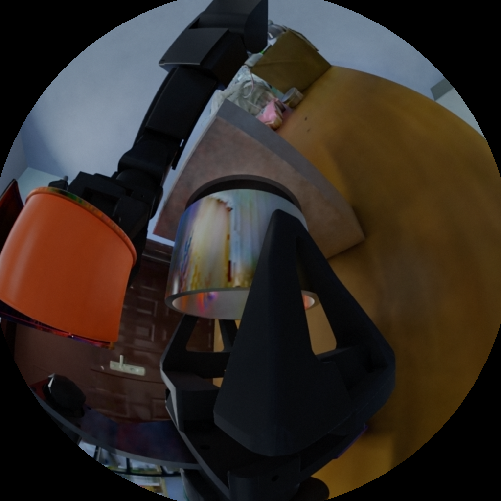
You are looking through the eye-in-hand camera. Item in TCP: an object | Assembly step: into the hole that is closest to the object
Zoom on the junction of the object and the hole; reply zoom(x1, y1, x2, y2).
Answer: zoom(100, 120, 350, 370)
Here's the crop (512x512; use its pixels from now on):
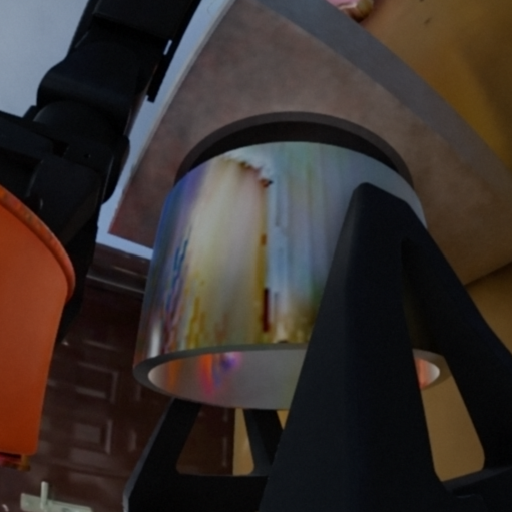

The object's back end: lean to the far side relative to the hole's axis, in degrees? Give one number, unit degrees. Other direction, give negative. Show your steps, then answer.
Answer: Leading end at [292, 242]
30 mm back along its center line: [293, 331]
If it were straight, that would be at [291, 330]
The difference has a component of 0.9 px to the far side
At about 1.27 px/mm, that's 0.9 / 1.27 = 0.7 mm
Its back end leans asin(0.7 / 30) = 1° that way, so its leading end points to the near side
So: 1

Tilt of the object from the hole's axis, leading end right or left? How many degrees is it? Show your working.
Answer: Leading end at [292, 242]
30 mm back along its center line: [293, 331]
If it were straight, that would be at [291, 330]
The difference has a component of 1.7 px right
At about 3.55 px/mm, that's 1.7 / 3.55 = 0.5 mm
Its back end leans asin(0.5 / 30) = 1° that way, so its leading end points left
So: 1 degree left

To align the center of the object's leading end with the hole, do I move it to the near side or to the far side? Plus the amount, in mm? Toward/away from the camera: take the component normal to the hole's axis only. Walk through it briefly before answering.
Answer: Leading end at [292, 242], hole at [293, 211]
Gap along the axis ≈ 22.2 mm
Pushed straight in, it lands at [292, 191]
Its miss has a component of 19.8 px to the near side
Scale that way ≈ 1.78 px/mm
Offset = 19.8 / 1.78 = 11.1 mm
So: 11.1 mm to the far side
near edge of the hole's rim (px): [295, 121]
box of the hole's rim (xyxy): [182, 121, 404, 268]
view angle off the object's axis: 56 degrees
